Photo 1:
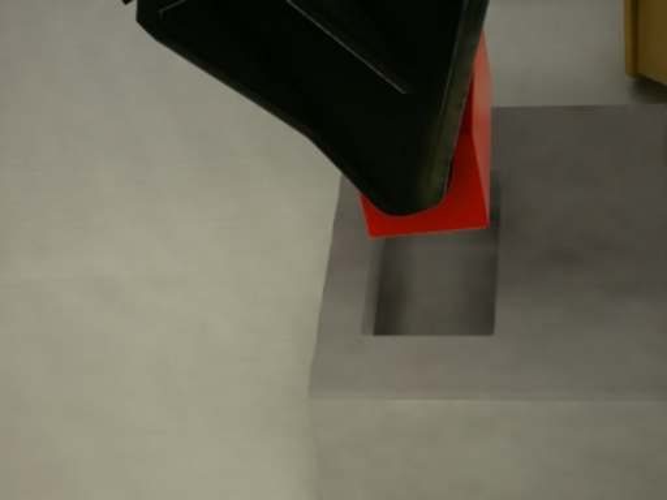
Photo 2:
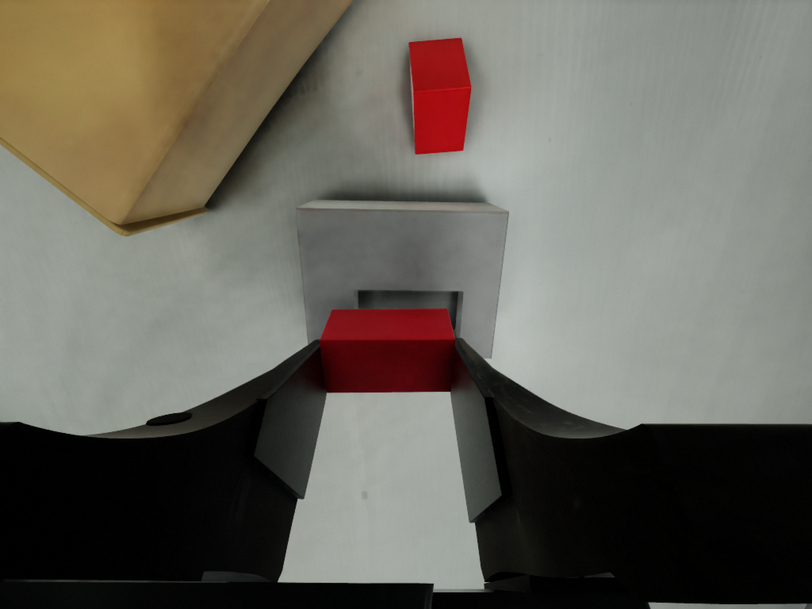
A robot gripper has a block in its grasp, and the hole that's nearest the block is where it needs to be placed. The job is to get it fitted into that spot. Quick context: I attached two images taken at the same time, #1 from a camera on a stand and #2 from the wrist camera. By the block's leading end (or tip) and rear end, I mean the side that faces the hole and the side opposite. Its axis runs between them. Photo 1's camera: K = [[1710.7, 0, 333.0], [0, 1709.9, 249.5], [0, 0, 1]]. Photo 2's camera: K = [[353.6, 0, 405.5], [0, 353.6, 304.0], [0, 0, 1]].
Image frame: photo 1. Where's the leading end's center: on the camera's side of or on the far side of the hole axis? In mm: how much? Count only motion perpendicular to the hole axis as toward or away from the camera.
far side, 8.2 mm

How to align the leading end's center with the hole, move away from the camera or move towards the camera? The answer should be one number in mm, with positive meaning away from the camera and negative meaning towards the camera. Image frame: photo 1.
-8.2

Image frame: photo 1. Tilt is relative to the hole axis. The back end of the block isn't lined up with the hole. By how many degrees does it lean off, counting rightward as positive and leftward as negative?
-5.0°

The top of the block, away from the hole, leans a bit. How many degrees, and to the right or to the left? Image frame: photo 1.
5.0° to the left

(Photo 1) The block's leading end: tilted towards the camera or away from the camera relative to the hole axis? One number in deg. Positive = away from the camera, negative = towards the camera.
-0.7

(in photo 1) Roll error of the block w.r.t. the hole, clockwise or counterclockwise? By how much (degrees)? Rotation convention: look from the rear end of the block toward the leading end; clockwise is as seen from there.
counterclockwise, 1.4°
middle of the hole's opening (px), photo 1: [434, 249]
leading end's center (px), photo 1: [433, 157]
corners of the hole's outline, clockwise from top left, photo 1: [381, 172], [502, 170], [493, 335], [360, 335]
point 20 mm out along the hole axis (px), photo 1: [428, 179]
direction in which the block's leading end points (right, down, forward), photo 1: [0.19, 0.73, 0.65]
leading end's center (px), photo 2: [390, 333]
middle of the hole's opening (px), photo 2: [408, 317]
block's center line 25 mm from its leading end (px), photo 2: [388, 367]
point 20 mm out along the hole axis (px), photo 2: [408, 335]
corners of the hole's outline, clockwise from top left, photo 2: [353, 289], [463, 291], [459, 342], [355, 341]
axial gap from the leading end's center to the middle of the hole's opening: 19.4 mm
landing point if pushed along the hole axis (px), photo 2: [391, 315]
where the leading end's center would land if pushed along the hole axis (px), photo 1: [439, 224]
